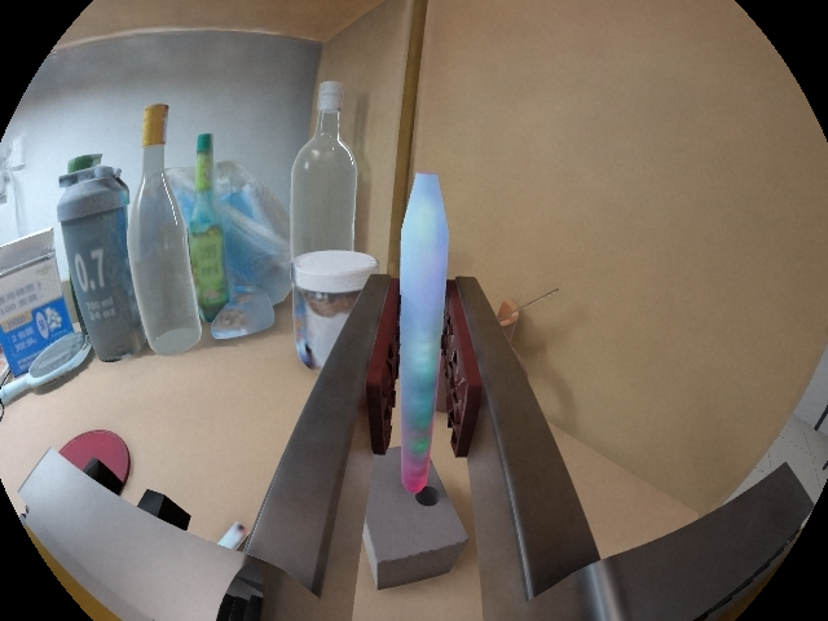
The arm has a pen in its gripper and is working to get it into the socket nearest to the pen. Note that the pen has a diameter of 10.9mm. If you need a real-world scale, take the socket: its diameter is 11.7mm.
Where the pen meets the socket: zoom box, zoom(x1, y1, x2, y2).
zoom(330, 420, 460, 550)
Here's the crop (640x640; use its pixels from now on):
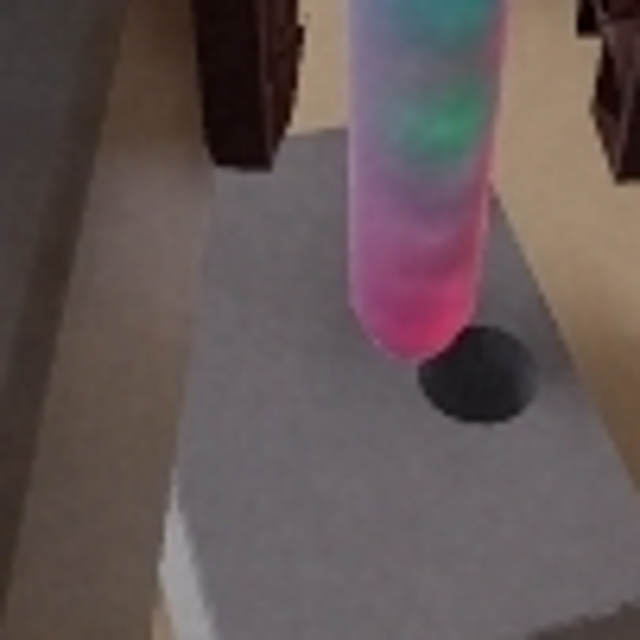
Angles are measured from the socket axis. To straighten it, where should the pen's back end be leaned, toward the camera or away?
It should be leaned away from the camera.
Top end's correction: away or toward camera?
away
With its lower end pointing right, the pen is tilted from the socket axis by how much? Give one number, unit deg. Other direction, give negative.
+2.5
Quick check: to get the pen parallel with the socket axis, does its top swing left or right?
right
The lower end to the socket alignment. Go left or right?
right
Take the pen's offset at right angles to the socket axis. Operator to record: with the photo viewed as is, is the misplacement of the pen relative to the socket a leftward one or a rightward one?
Leftward
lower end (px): (412, 323)
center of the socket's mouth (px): (478, 374)
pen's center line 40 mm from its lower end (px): (423, 89)
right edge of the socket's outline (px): (539, 384)
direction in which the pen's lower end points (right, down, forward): [-0.02, 0.85, 0.53]
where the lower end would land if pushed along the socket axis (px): (404, 369)
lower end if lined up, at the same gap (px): (490, 328)
